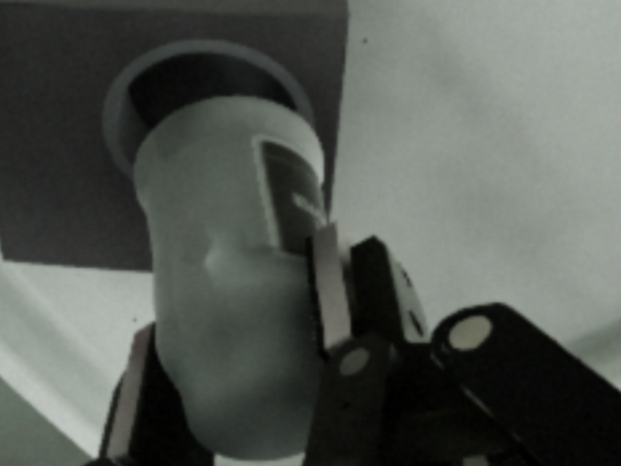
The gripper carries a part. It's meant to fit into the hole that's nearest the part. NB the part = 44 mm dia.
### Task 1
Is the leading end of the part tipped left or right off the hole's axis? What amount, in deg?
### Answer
left, 9 degrees
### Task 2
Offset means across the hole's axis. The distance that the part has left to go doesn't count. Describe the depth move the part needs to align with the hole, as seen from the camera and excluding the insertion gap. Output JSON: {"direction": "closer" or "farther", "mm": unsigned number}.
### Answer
{"direction": "closer", "mm": 1.8}
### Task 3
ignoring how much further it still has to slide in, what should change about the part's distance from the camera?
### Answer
make it closer
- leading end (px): (228, 169)
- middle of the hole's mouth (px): (207, 131)
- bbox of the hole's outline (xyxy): [116, 51, 301, 201]
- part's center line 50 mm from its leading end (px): (256, 339)
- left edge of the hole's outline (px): (115, 121)
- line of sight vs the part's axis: 42 degrees
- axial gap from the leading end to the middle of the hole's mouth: 11.4 mm
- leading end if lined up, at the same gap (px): (204, 161)
